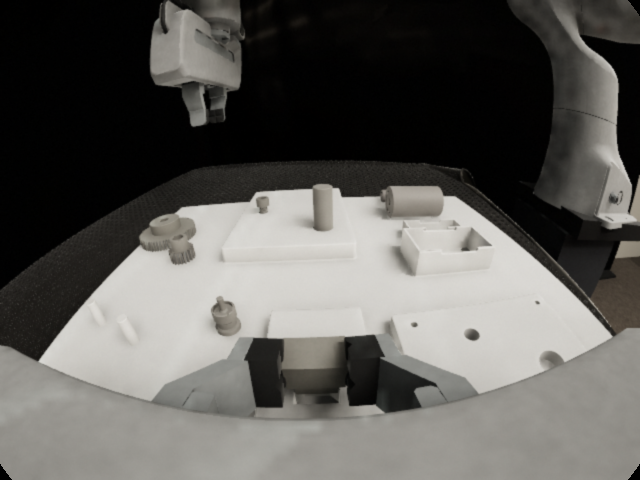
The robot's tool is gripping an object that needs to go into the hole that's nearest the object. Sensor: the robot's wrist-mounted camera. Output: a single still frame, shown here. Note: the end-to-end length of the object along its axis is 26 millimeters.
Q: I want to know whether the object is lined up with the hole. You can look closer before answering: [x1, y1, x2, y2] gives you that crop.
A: [250, 310, 370, 430]
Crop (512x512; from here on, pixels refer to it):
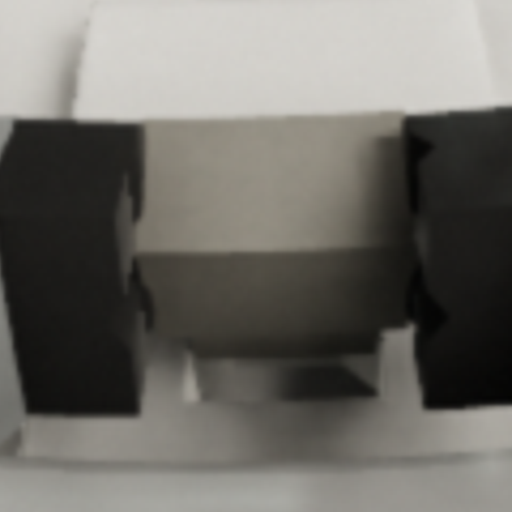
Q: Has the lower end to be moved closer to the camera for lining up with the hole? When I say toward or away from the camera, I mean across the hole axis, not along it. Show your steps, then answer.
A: Lower end at (283, 320), hole at (284, 356)
Gap along the axis ≈ 4.4 mm
Pushed straight in, it lands at (285, 343)
Its miss has a component of 13.1 px farther from the camera
Scale that way ≈ 8.55 px/mm
Offset = 13.1 / 8.55 = 1.5 mm
Answer: Yes
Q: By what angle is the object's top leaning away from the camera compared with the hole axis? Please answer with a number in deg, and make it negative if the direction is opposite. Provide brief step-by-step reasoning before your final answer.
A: If it were straight, the object would be seen about 32° from end-on
It's seen about 25° from end-on
Its top leans 32 - 25 = 7° closer to the camera, so its lower end points farther from the camera
Answer: -7
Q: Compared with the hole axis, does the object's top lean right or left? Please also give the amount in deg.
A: 0°
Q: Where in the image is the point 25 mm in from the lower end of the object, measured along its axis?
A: (275, 186)
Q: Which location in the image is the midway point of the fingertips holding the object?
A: (276, 186)
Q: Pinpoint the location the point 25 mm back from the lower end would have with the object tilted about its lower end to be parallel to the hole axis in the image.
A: (270, 153)
